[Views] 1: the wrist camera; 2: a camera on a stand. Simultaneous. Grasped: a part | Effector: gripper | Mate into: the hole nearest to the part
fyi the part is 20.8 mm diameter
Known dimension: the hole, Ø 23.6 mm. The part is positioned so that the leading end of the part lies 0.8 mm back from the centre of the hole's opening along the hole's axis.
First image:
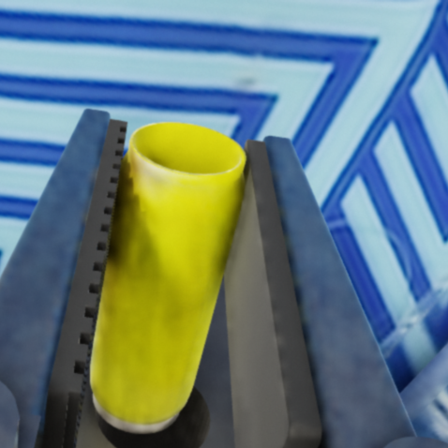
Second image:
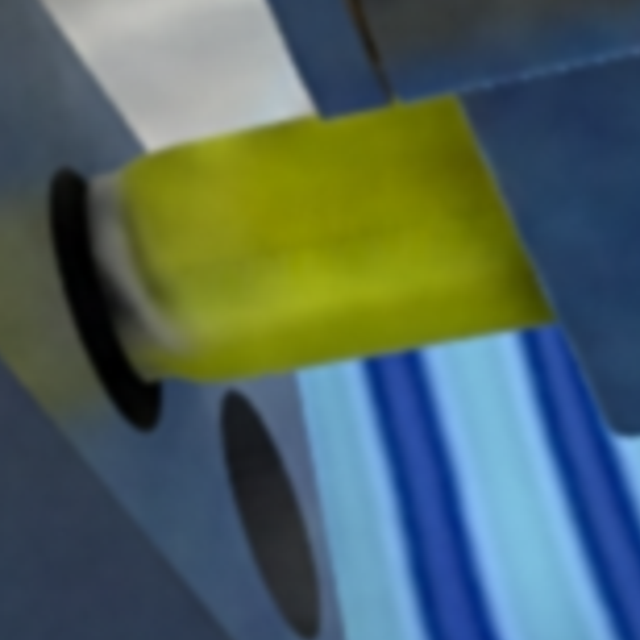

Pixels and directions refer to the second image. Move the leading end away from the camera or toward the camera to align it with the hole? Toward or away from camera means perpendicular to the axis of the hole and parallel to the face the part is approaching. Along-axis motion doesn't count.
toward
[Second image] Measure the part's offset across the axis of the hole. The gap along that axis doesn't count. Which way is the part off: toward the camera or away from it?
Away from the camera, 4 mm.
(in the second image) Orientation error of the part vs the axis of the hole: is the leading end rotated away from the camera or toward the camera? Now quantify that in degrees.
toward, 3 deg
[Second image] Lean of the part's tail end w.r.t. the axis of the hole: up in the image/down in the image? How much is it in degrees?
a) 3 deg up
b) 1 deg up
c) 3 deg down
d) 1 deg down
c
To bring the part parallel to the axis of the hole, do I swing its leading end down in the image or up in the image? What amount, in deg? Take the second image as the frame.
down, 3 deg
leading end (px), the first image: [136, 398]
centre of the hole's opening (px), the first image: [152, 412]
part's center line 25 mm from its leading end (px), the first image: [155, 305]
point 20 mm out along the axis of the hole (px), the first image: [168, 345]
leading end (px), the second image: [122, 277]
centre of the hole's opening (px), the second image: [106, 297]
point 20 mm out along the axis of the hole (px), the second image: [327, 240]
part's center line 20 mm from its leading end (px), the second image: [346, 232]
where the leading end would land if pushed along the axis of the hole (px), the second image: [113, 279]
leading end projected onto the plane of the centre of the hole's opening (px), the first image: [136, 401]
